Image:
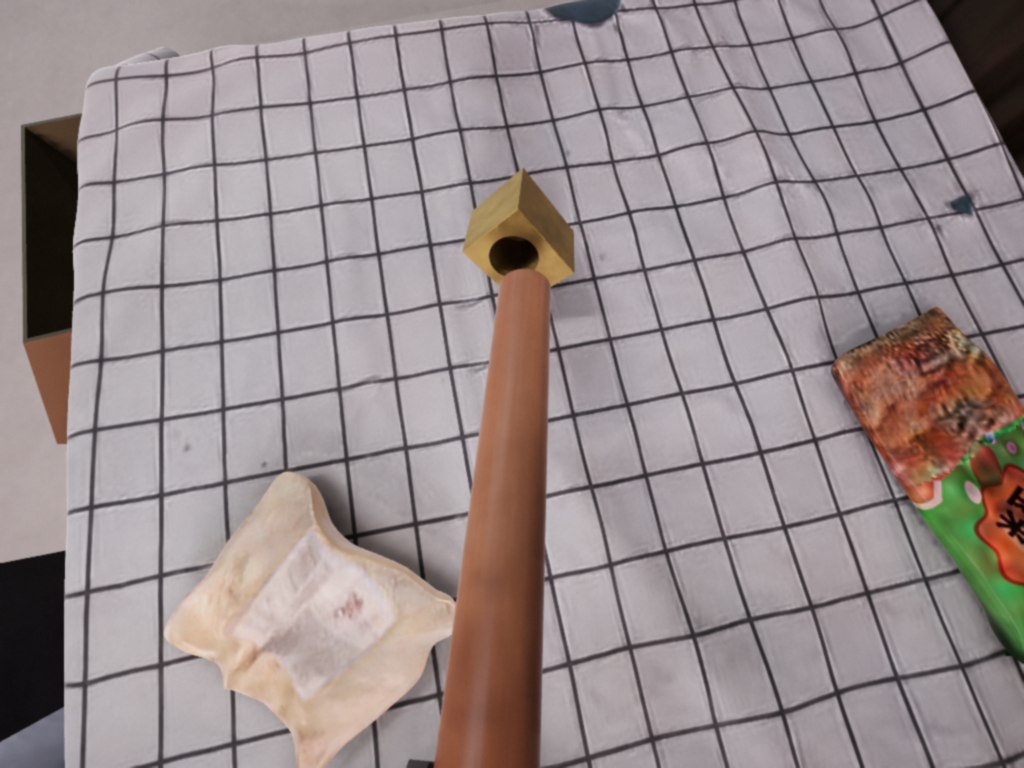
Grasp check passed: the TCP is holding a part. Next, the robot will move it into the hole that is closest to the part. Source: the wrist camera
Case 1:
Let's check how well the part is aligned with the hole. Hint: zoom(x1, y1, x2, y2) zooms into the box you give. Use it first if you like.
zoom(360, 130, 710, 480)
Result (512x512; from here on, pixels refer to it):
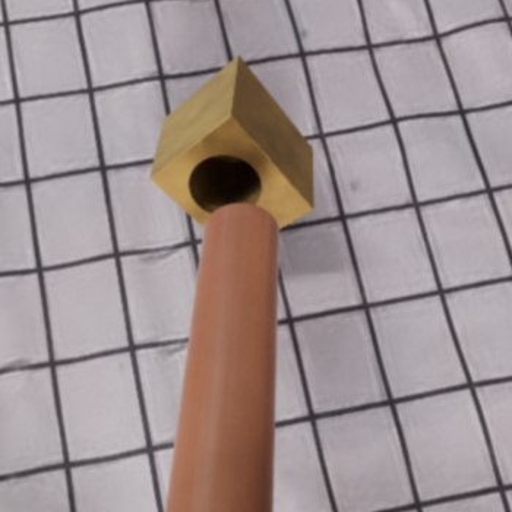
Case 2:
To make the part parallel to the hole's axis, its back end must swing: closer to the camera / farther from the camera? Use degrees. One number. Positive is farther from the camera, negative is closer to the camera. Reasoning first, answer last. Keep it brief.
If it were straight, the part would be seen about 42° from end-on
It's seen about 42° from end-on
Its back end leans 42 - 42 = 0°
=> 0
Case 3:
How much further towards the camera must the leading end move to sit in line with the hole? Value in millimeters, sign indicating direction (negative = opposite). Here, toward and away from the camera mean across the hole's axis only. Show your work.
Leading end at (241, 232), hole at (225, 187)
Gap along the axis ≈ 32.2 mm
Pushed straight in, it lands at (246, 173)
Its miss has a component of 16.5 px closer to the camera
Scale that way ≈ 2.24 px/mm
Offset = 16.5 / 2.24 = 7.4 mm
=> -7.4
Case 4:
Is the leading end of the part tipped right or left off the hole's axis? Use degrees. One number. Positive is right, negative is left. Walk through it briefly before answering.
Leading end at (241, 232)
50 mm back along its center line: (232, 351)
If it were straight, that would be at (230, 350)
The difference has a component of 1.3 px right
At about 3.46 px/mm, that's 1.3 / 3.46 = 0.4 mm
Its back end leans asin(0.4 / 50) = 0° that way
=> 0
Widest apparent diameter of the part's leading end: 76 px
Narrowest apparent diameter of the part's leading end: 58 px
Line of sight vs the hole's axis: 38 deg
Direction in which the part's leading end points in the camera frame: [0.07, -0.83, 0.56]
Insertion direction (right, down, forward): [0.08, -0.83, 0.56]
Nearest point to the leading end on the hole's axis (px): (217, 246)
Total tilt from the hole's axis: 0 deg
